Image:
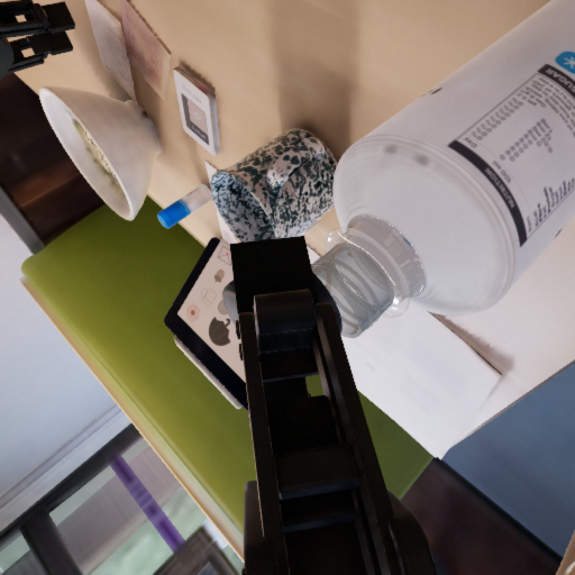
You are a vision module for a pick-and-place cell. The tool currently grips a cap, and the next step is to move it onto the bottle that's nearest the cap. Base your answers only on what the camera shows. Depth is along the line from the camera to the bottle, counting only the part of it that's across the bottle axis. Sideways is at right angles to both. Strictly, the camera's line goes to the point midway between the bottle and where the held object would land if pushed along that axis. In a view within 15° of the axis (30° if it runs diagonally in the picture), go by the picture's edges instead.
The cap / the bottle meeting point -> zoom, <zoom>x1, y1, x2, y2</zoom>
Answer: <zoom>230, 190, 430, 390</zoom>
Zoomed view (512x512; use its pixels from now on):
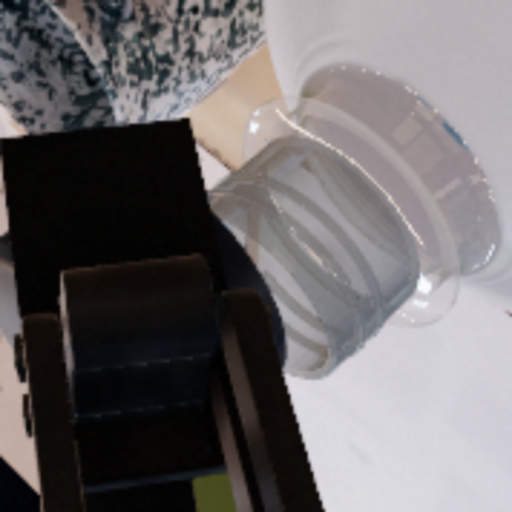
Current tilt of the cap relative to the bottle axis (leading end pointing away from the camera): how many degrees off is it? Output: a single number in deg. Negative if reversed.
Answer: 0
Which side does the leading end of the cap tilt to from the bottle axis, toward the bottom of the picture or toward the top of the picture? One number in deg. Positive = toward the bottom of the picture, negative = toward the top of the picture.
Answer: 0
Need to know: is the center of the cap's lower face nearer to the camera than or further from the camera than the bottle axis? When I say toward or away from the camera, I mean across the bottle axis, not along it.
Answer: Nearer
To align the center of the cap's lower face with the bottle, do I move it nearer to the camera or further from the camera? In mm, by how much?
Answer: Further, 3.4 mm
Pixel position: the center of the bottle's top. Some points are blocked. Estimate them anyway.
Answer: (251, 298)
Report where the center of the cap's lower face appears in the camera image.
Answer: (185, 268)
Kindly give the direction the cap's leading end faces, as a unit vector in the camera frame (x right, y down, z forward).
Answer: [0.72, -0.59, 0.37]
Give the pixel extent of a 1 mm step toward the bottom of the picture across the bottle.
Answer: 8.8
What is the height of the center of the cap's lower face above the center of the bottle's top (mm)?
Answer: 5.1 mm
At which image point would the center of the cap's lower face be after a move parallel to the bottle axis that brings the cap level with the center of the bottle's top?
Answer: (217, 241)
